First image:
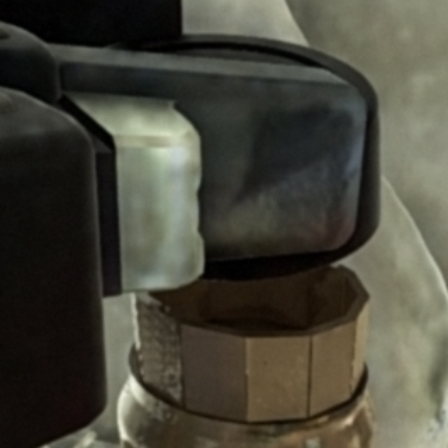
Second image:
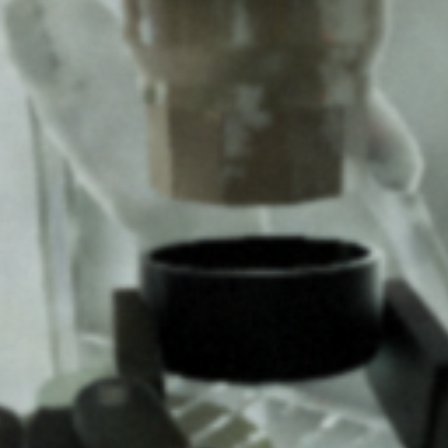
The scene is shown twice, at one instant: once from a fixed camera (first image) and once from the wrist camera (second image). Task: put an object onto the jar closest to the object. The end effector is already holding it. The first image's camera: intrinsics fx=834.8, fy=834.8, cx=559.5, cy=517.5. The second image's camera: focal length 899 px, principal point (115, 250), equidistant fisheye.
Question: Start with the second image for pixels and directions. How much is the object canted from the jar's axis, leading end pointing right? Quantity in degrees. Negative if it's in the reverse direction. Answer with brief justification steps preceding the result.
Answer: Leading end at (260, 252)
10 mm back along its center line: (260, 305)
If it were straight, that would be at (260, 302)
The difference has a component of 0.5 px right
At about 5.41 px/mm, that's 0.5 / 5.41 = 0.1 mm
Its tail end leans asin(0.1 / 10) = 1° that way, so its leading end points left
=> -1

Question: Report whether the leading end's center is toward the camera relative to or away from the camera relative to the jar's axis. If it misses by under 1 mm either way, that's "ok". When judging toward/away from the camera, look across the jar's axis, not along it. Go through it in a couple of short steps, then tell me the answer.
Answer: The second image: leading end at (260, 252), jar at (258, 177)
The first image: leading end at (240, 207), jar at (253, 281)
Let g be the gap along the axis, d the offset away from the second image's camera, and s the offset to the right in the second image
s ≈ 0.1 mm
In the second image it looks 13.6 mm out along the axis: 0.97 g - 0.25 d = 13.6
In the first image it looks -2.0 mm across the axis (right is positive): 0.76 d - 0.65 s = -2.0
Solving: g = 13.4 mm, d = -2.5 mm
=> Toward

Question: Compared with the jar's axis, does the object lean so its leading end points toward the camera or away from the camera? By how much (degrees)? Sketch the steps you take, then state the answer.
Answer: Leading end at (260, 252)
10 mm back along its center line: (260, 305)
If it were straight, that would be at (260, 302)
The difference has a component of 3.9 px toward the camera
At about 2.09 px/mm, that's 3.9 / 2.09 = 1.9 mm
Its tail end leans asin(1.9 / 10) = 11° that way, so its leading end points away from the camera
=> Away, 11 degrees
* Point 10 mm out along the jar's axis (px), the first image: (254, 225)
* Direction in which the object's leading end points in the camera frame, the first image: [-0.12, 0.68, 0.73]
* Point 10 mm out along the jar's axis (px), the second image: (259, 230)
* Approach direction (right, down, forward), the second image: [-0.06, -0.94, -0.33]
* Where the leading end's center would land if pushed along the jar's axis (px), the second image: (259, 181)
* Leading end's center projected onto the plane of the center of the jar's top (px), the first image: (241, 284)
